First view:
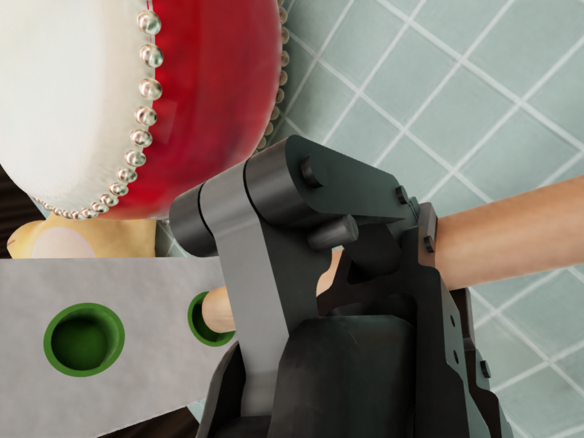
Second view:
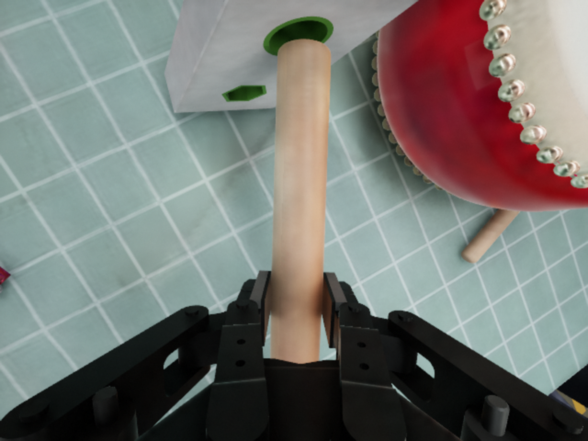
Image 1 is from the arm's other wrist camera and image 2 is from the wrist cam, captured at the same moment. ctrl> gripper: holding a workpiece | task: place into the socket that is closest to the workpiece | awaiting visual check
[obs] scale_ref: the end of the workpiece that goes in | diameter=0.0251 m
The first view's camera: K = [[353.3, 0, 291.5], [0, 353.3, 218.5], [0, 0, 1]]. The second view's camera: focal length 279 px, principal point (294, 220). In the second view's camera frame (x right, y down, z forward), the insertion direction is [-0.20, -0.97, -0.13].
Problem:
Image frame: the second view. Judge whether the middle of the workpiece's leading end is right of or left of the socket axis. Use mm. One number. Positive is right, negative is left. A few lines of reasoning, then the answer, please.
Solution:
Leading end at (304, 48), socket at (298, 38)
Gap along the axis ≈ 4.1 mm
Pushed straight in, it lands at (302, 39)
Its miss has a component of 4.4 px right
Scale that way ≈ 2.21 px/mm
Offset = 4.4 / 2.21 = 2.0 mm
Answer: +2.0
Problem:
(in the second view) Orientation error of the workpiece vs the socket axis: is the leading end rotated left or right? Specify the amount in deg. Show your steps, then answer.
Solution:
Leading end at (304, 48)
50 mm back along its center line: (300, 159)
If it were straight, that would be at (324, 156)
The difference has a component of 23.7 px left
At about 2.05 px/mm, that's 23.7 / 2.05 = 11.6 mm
Its rear end leans asin(11.6 / 50) = 13° that way, so its leading end points right
Answer: Right, 13°
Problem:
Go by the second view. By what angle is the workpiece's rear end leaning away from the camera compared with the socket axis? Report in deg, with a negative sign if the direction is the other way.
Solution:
+1
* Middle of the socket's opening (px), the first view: (213, 318)
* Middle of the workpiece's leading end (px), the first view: (216, 311)
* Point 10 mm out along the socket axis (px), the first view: (222, 312)
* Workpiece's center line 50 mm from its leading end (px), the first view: (284, 294)
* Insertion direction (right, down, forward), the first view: [-0.66, 0.48, 0.58]
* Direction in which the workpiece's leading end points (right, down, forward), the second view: [0.03, -0.98, -0.18]
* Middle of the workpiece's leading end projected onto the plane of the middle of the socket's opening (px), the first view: (212, 313)
